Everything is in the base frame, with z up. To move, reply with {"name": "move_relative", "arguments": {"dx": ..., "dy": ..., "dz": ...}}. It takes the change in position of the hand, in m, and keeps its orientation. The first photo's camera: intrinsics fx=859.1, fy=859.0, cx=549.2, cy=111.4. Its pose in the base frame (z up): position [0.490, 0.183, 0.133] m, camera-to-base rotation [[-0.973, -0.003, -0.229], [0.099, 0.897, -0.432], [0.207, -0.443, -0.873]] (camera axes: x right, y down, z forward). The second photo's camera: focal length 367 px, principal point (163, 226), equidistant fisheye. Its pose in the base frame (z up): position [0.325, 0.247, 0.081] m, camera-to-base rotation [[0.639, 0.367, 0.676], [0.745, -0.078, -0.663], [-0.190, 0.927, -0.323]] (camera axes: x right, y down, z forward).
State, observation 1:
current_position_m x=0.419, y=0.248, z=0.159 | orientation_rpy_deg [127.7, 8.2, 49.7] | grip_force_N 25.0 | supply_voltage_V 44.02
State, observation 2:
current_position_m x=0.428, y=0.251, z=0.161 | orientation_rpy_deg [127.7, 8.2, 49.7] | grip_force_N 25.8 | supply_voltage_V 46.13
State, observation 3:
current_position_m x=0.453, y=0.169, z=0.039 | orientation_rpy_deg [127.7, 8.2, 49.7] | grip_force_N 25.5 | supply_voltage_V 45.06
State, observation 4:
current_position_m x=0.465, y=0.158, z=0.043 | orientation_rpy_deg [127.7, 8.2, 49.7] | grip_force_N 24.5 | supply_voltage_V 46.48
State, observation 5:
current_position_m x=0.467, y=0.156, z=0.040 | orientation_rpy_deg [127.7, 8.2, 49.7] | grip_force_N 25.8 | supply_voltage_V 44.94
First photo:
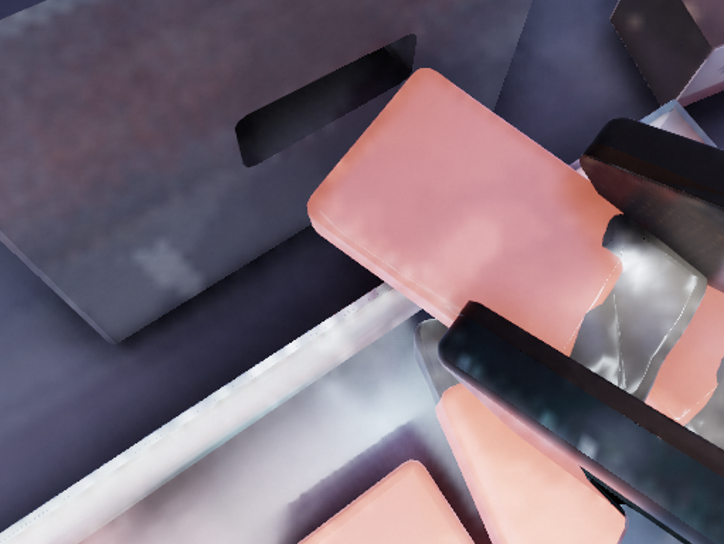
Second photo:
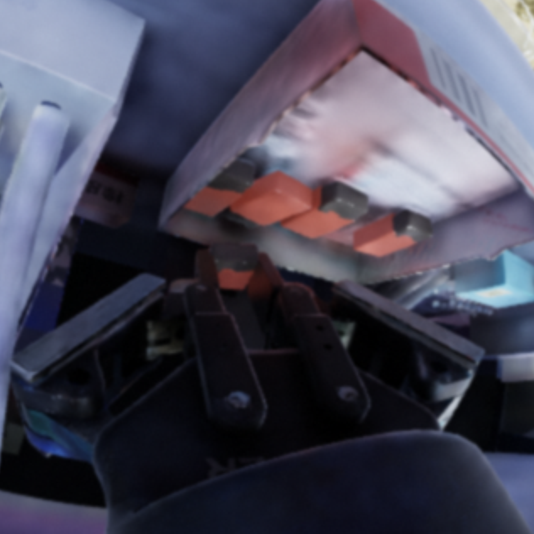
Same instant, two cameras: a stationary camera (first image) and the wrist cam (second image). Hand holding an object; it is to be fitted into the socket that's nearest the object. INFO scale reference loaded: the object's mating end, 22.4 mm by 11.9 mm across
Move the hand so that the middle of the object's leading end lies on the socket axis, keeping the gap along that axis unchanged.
{"name": "move_relative", "arguments": {"dx": 0.000, "dy": 0.000, "dz": 0.001}}

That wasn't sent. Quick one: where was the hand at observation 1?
x=0.419, y=0.248, z=0.159

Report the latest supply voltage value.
44.94 V
